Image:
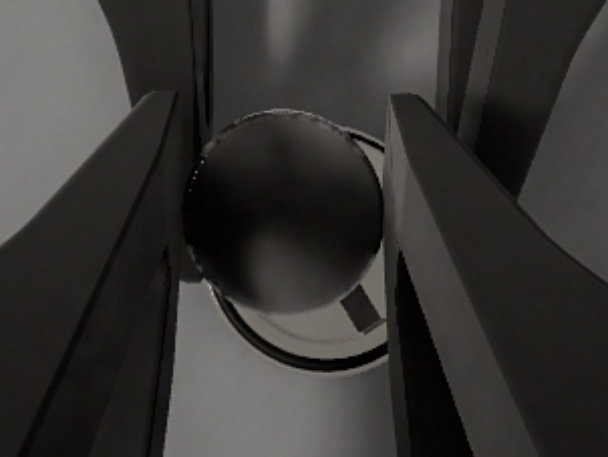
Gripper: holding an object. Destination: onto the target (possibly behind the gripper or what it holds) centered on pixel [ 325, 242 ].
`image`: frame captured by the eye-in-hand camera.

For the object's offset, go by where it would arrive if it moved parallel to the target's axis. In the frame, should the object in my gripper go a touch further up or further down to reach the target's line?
down
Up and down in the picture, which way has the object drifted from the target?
Up
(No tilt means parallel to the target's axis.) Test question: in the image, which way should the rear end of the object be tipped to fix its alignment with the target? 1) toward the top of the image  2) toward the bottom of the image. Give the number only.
1
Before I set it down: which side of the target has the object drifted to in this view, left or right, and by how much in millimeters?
Left, 5 millimeters
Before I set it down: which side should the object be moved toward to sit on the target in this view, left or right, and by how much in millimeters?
Right, 5 millimeters
